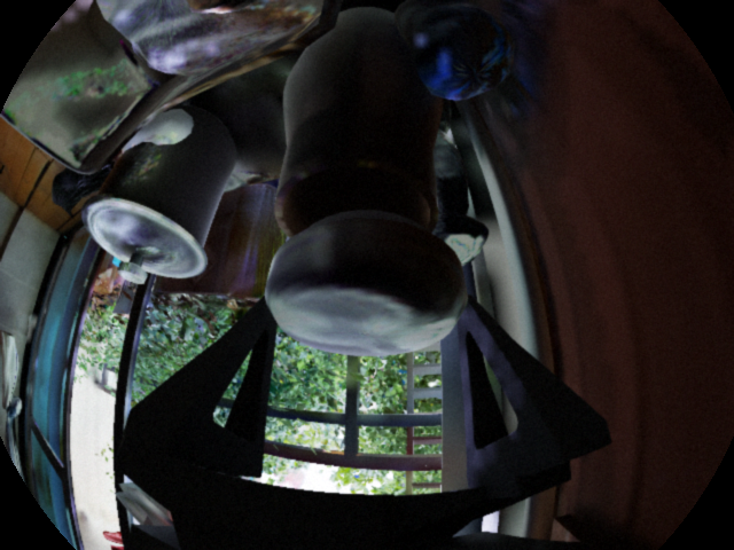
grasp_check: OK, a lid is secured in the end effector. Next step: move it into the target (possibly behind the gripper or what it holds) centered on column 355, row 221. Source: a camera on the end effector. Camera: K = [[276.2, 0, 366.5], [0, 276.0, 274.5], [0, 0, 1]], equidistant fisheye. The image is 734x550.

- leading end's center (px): x=366, y=264
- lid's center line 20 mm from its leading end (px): x=366, y=303
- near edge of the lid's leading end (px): x=370, y=209
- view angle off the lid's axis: 54°
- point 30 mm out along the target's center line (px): x=353, y=277
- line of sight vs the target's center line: 54°
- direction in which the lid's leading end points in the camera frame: [0.02, -0.83, 0.56]
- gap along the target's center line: 22.2 mm
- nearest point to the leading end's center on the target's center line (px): x=353, y=261
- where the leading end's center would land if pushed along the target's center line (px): x=367, y=224
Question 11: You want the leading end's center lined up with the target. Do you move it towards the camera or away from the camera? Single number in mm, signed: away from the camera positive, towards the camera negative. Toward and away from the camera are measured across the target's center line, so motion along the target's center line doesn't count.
-1.8
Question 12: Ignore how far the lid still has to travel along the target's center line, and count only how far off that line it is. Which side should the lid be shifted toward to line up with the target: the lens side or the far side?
the lens side
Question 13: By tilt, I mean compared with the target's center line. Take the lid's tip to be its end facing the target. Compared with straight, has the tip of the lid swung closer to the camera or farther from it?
farther
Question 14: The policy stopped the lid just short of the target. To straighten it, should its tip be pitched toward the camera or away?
Its tip should be pitched toward the camera.
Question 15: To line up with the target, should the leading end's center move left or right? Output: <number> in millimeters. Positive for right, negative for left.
-5.9
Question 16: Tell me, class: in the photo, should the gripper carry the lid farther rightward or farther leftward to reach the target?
It should carry it farther leftward.
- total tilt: 9°
